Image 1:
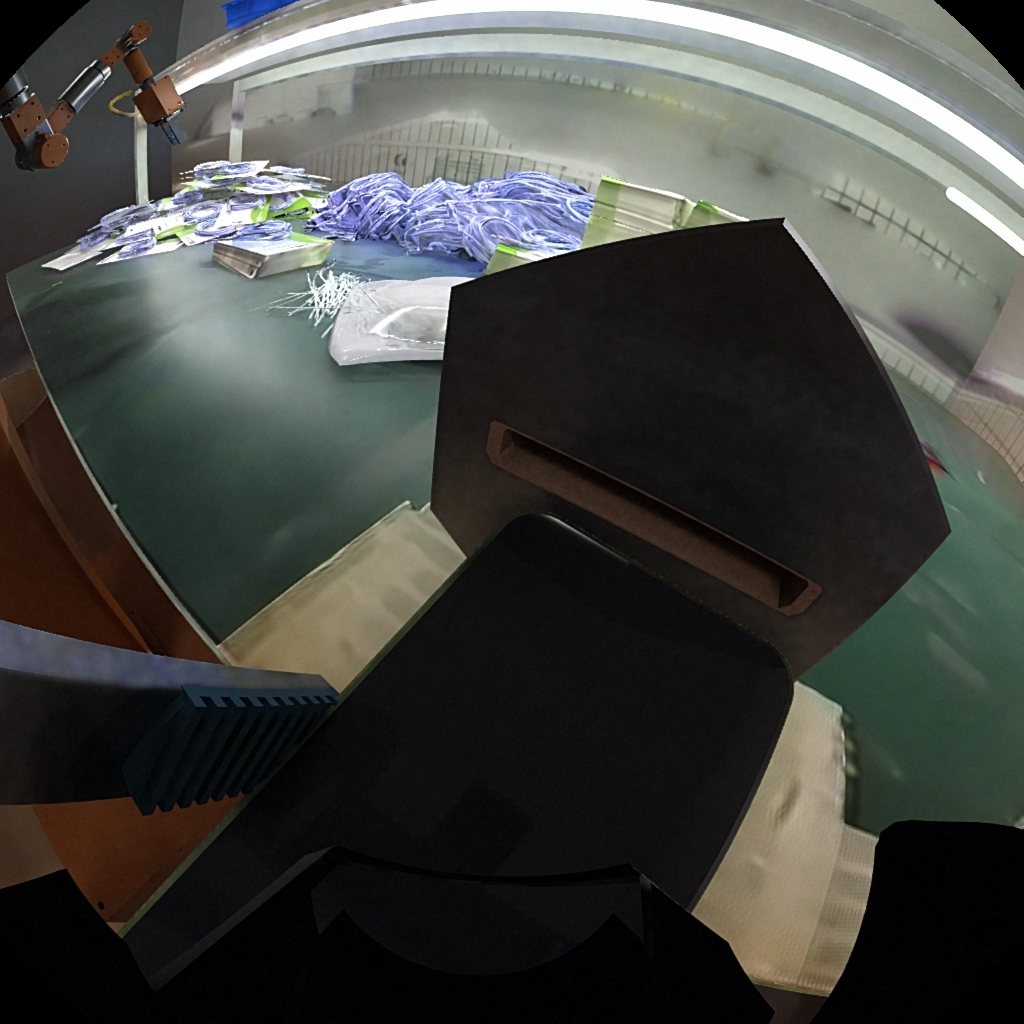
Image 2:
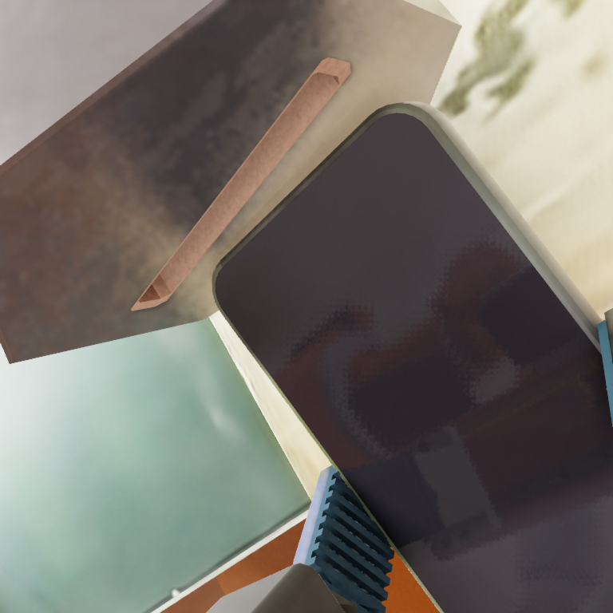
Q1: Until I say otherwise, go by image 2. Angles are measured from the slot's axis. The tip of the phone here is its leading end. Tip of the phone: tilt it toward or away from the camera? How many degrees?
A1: Away, 12°
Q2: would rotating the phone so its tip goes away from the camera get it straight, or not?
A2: yes
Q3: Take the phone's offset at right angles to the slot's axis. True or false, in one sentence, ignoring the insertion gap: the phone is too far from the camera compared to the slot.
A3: True, it is too far from the camera.
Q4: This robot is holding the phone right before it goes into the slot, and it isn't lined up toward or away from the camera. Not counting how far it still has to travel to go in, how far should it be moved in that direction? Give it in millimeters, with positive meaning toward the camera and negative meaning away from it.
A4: +4.9 mm
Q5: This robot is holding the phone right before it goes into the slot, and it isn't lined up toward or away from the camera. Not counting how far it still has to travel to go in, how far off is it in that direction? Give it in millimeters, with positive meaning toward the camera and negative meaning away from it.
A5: -4.9 mm
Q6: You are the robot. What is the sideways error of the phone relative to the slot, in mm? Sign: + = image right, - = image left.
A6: +14.7 mm
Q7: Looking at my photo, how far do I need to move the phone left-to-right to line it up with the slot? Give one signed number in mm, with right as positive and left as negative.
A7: -14.7 mm
